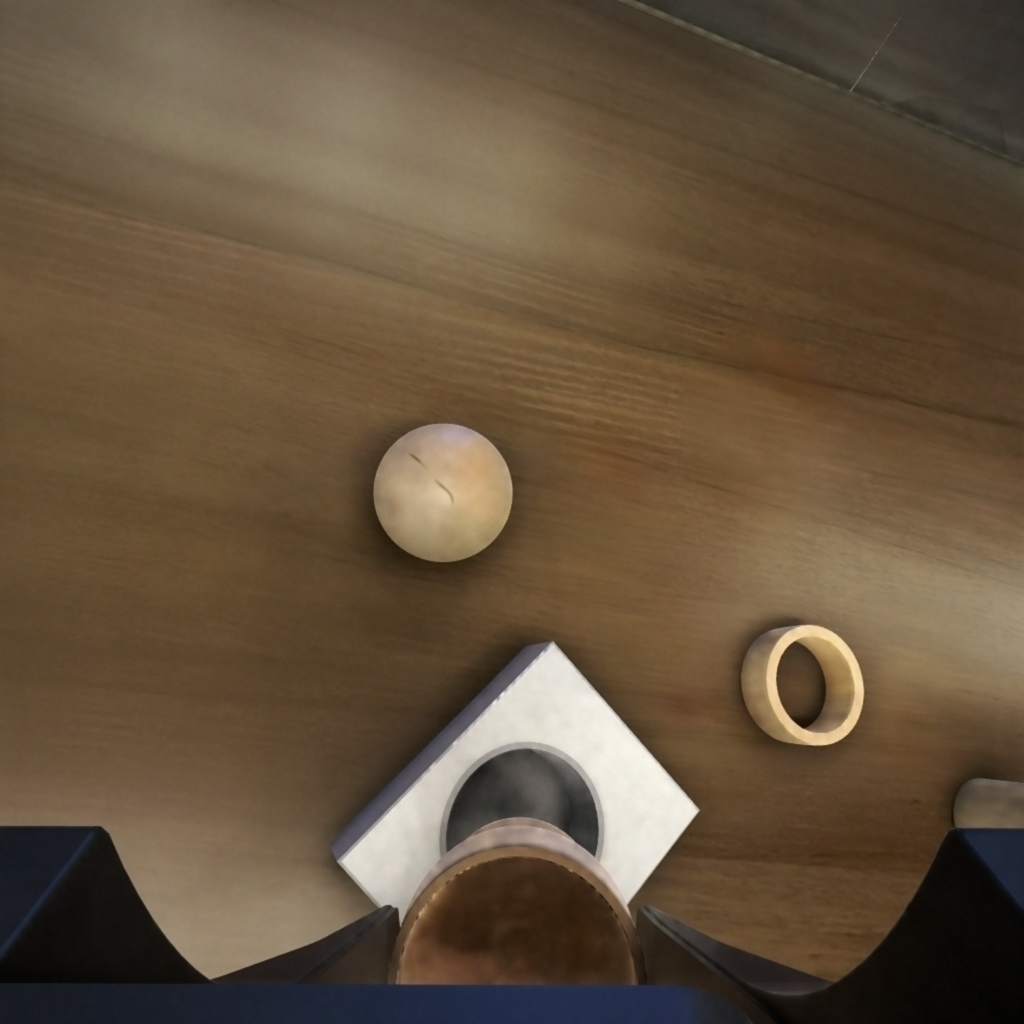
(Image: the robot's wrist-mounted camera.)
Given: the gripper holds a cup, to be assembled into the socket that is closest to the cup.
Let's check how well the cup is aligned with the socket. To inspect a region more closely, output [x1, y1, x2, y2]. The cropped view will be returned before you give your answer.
[250, 544, 730, 1024]
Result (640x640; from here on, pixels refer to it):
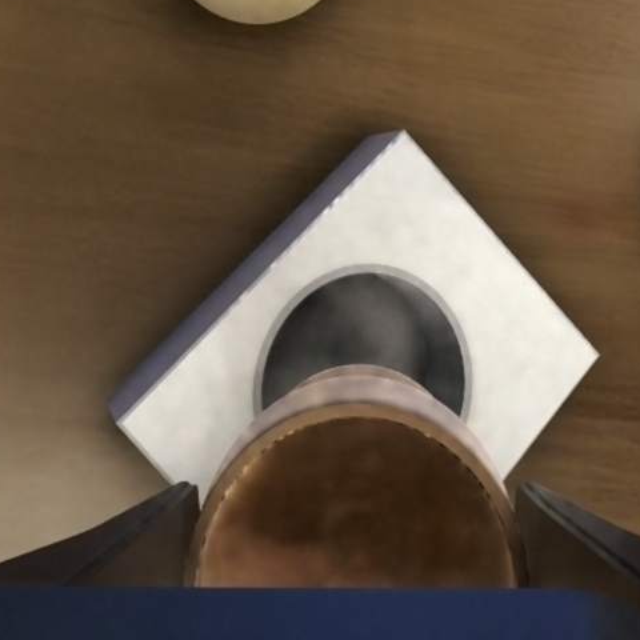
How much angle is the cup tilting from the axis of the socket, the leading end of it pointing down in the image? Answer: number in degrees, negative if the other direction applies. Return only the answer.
1
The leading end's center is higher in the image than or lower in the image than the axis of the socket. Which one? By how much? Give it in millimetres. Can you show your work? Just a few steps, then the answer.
Leading end at (358, 480), socket at (366, 385)
Gap along the axis ≈ 11.3 mm
Pushed straight in, it lands at (340, 465)
Its miss has a component of 78.1 px down in the image
Scale that way ≈ 5.34 px/mm
Offset = 78.1 / 5.34 = 14.6 mm
Final answer: Lower, 14.6 mm
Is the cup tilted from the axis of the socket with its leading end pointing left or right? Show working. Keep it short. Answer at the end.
Leading end at (358, 480)
50 mm back along its center line: (356, 572)
If it were straight, that would be at (471, 573)
The difference has a component of 108.2 px left
At about 6.62 px/mm, that's 108.2 / 6.62 = 16.3 mm
Its rear end leans asin(16.3 / 50) = 19° that way, so its leading end points right
Final answer: Right
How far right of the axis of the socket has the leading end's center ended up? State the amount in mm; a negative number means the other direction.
-5.6
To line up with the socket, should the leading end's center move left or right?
Right
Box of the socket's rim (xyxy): [261, 272, 464, 504]
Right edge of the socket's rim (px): (465, 379)
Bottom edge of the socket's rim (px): (367, 505)
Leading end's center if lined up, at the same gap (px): (385, 395)
